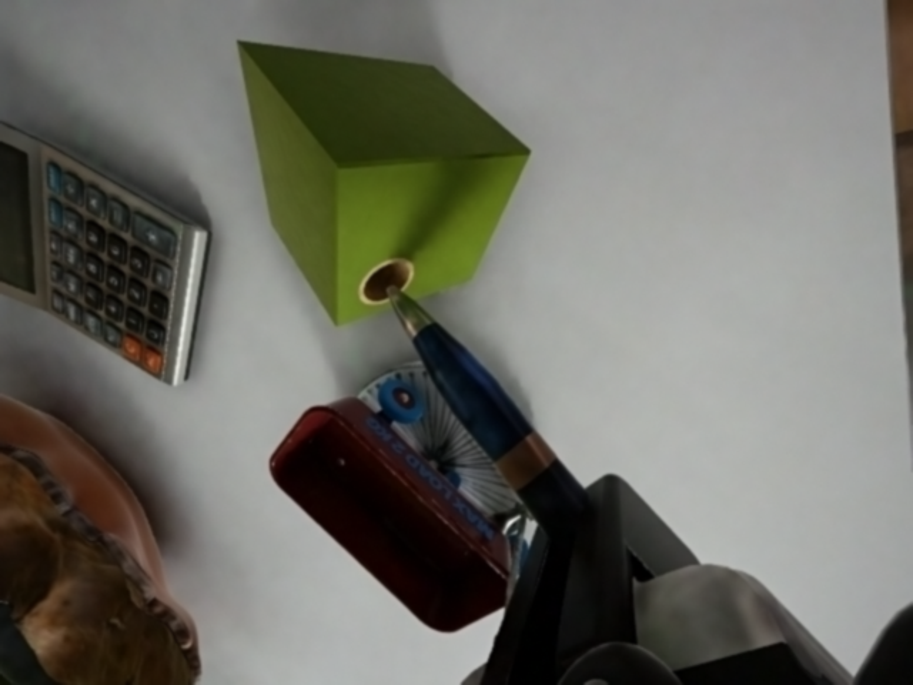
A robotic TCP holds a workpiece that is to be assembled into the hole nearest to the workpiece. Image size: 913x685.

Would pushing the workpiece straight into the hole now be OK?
Not yet. Shift the workpiece 0.0016 m away from the camera. Then slide it straight in.
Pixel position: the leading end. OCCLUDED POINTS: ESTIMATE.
(390, 288)
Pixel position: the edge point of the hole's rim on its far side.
(395, 293)
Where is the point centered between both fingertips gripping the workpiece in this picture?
(611, 538)
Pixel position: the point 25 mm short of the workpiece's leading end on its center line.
(452, 368)
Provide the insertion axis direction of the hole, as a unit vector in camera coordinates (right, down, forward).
[-0.58, -0.75, 0.31]
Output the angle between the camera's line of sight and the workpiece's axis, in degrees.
57°
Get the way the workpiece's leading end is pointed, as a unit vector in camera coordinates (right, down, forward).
[-0.60, -0.73, 0.32]
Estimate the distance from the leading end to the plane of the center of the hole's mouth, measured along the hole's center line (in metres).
0.0030 m
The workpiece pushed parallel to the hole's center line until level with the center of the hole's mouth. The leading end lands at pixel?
(384, 280)
